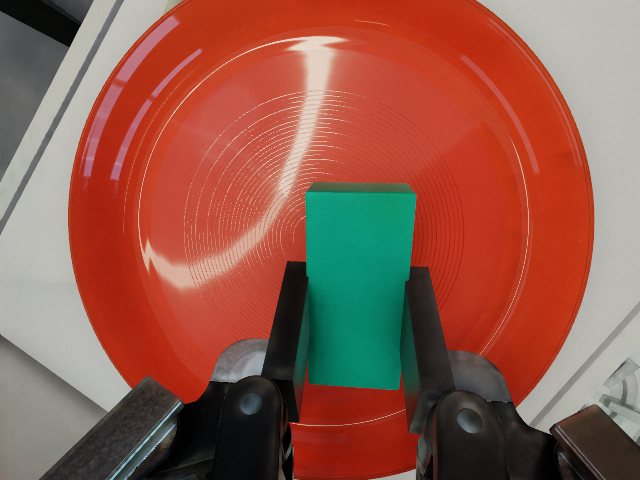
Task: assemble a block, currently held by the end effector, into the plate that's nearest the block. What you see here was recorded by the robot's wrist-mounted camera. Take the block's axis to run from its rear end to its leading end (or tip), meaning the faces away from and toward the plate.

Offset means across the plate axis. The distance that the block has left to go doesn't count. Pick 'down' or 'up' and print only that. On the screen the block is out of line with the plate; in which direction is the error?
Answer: down
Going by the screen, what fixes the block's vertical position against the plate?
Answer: Bring it higher
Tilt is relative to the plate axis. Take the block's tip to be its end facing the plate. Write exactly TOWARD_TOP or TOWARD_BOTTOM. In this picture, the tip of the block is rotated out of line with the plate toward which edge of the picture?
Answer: TOWARD_TOP
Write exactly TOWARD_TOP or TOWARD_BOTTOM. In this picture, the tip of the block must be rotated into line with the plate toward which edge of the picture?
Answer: TOWARD_BOTTOM
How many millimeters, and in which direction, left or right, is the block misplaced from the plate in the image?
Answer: 15.7 mm, right
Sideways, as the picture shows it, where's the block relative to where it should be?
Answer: Too far right
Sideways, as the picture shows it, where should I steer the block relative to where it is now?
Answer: Further left
